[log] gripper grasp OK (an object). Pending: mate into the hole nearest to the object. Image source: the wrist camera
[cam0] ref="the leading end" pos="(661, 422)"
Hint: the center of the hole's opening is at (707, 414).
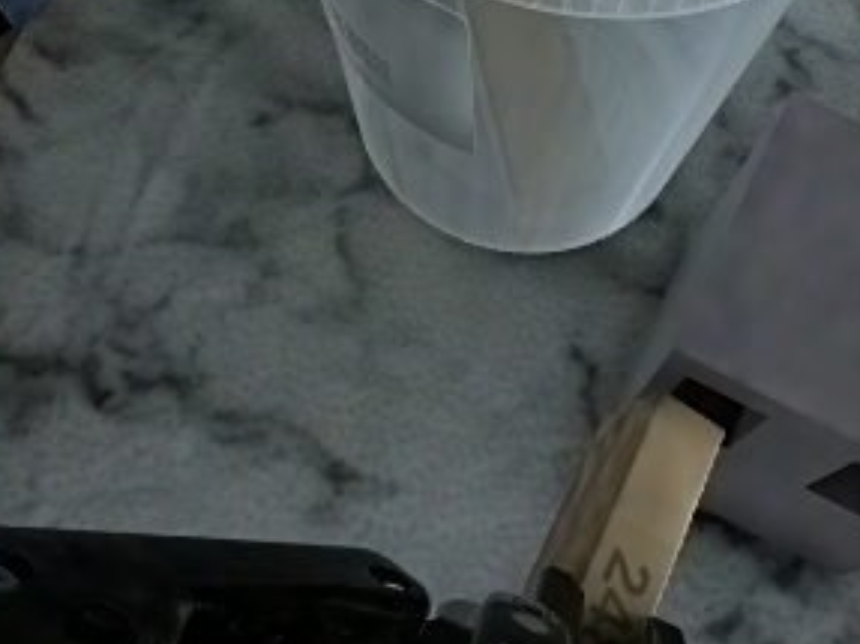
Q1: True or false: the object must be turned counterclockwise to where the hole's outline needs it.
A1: True
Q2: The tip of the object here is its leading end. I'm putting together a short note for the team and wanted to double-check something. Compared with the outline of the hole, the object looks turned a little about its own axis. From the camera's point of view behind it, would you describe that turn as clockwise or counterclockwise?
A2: Clockwise
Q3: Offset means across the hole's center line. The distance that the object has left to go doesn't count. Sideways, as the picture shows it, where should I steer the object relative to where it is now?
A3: Further right
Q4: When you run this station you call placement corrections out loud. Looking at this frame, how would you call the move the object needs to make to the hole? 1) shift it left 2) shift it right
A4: 2
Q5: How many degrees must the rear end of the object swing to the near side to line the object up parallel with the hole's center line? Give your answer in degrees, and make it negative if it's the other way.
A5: -6
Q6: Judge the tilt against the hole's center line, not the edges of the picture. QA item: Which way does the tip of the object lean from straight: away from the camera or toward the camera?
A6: The tip leans 6° away from the camera.
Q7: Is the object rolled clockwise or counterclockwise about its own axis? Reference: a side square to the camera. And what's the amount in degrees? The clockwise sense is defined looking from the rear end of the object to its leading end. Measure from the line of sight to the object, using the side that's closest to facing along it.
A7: 21° clockwise
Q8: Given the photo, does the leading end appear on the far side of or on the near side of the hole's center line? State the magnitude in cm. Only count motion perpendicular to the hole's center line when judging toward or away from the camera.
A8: 0.05 cm to the near side
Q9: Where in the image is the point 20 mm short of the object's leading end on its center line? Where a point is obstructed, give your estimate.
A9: (618, 520)
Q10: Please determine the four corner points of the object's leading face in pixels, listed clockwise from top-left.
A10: (600, 416), (662, 387), (727, 430), (659, 454)
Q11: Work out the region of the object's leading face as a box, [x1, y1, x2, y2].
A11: [600, 387, 727, 454]
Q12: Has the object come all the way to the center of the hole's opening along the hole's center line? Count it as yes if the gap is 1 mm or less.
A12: no
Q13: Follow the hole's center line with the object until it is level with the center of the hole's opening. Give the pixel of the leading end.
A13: (672, 397)
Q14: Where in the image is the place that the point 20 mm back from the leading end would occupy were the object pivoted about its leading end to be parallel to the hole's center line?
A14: (616, 522)
